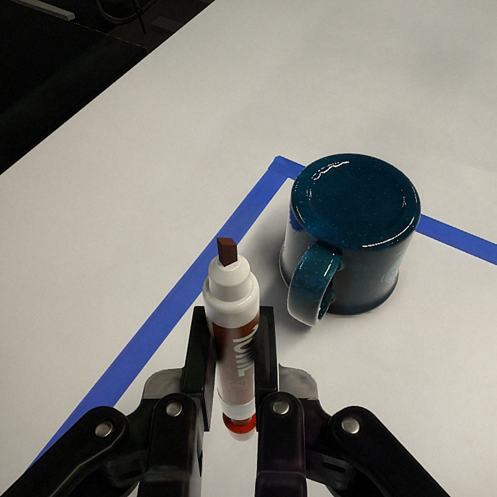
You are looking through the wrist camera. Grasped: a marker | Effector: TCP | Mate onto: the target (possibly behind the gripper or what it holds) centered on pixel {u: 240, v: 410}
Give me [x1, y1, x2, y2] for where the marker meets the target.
[190, 350, 290, 450]
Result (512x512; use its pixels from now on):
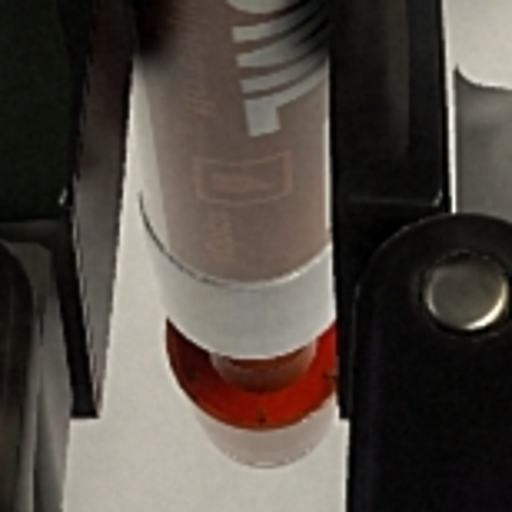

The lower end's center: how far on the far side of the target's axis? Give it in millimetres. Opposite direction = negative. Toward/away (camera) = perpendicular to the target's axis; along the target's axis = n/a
-2.9

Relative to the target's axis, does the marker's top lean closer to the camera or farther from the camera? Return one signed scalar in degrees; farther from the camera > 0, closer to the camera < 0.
2.6

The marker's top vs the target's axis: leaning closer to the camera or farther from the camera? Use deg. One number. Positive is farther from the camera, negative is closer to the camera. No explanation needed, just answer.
2.6
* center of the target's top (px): (260, 312)
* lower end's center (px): (253, 258)
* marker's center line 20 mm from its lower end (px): (246, 164)
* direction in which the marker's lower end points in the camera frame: [0.02, 0.62, 0.78]
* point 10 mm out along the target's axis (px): (257, 278)
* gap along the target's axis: 24.3 mm
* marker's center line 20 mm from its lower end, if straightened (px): (246, 175)
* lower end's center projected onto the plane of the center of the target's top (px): (260, 343)
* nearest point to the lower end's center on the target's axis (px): (253, 225)
